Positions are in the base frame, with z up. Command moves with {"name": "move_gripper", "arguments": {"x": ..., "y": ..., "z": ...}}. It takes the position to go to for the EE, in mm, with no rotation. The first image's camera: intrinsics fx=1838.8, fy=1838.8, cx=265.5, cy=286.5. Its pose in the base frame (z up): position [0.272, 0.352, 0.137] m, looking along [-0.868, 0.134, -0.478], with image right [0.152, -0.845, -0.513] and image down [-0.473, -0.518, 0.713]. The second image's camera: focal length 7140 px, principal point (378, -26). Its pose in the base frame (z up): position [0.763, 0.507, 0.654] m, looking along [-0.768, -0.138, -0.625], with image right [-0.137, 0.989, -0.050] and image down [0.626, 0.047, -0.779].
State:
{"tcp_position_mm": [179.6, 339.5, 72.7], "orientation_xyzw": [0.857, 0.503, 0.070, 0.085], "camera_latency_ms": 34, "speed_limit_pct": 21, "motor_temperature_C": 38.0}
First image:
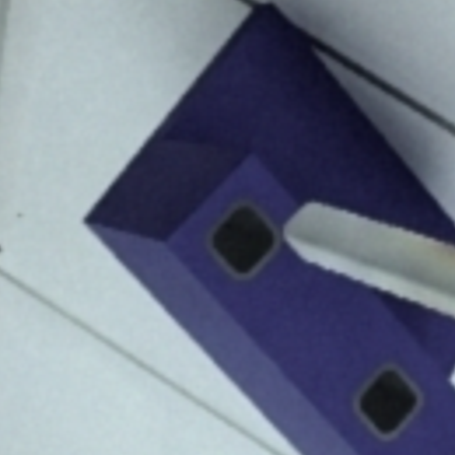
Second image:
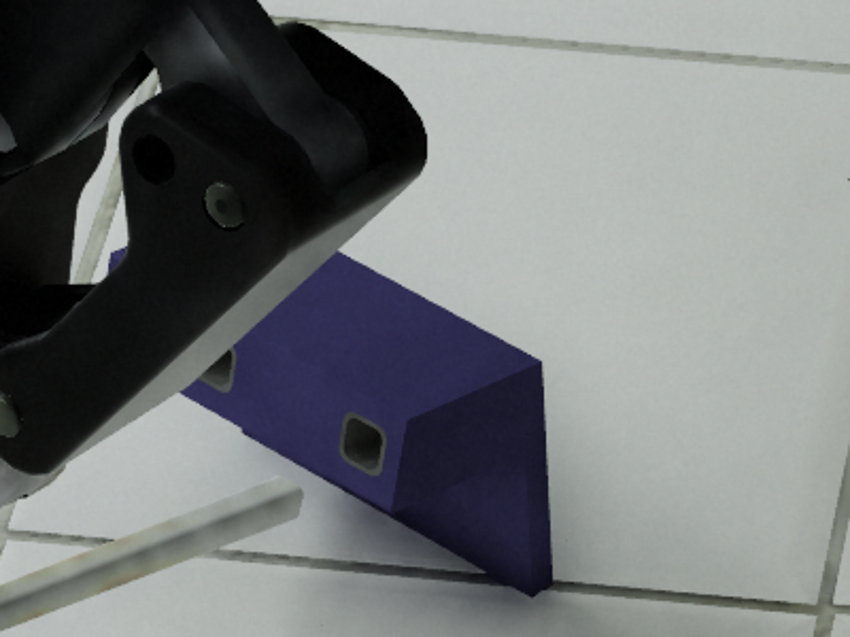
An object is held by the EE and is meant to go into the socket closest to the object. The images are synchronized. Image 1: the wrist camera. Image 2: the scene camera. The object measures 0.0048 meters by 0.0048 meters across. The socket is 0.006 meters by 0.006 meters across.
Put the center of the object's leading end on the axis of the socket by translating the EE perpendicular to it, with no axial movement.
{"name": "move_gripper", "arguments": {"x": 178.3, "y": 338.5, "z": 74.4}}
